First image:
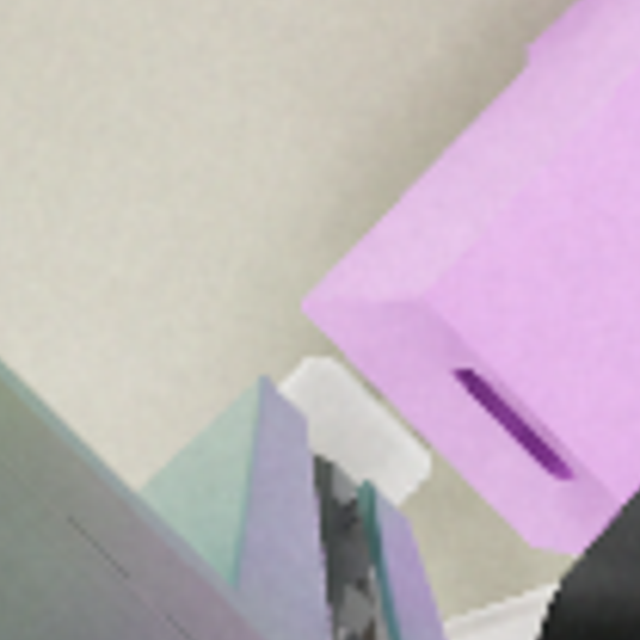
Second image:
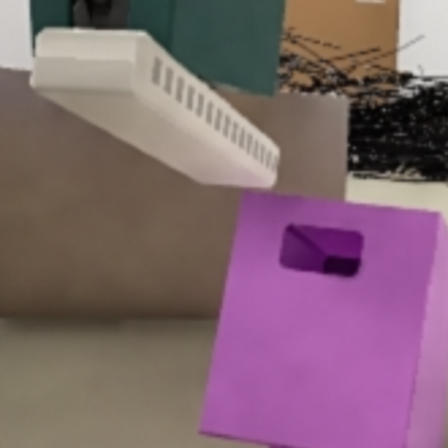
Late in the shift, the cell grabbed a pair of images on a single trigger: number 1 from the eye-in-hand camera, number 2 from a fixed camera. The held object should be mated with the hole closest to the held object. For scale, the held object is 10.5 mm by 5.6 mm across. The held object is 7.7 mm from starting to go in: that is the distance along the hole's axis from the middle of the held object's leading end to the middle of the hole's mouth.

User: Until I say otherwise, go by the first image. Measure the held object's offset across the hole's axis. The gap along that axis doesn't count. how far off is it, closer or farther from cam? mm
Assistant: closer, 10.1 mm
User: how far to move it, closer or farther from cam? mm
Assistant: farther, 10.1 mm
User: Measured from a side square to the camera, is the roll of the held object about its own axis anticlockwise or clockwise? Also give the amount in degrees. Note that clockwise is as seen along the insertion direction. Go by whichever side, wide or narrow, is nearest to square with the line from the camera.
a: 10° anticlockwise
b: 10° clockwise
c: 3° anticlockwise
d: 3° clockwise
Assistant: b
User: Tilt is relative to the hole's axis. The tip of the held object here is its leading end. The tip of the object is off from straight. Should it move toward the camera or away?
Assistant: away
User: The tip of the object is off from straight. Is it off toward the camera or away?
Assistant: toward
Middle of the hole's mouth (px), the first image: (514, 425)
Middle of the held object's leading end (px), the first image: (376, 407)
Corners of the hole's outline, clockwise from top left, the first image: (446, 369), (474, 369), (583, 482), (552, 478)
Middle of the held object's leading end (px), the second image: (240, 165)
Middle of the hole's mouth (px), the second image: (321, 250)
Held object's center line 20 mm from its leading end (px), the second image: (160, 110)
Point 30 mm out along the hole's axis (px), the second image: (229, 175)
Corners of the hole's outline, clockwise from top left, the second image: (285, 222), (365, 232), (357, 278), (277, 268)
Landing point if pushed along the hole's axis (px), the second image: (262, 184)
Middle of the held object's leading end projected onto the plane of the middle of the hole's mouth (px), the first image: (454, 324)
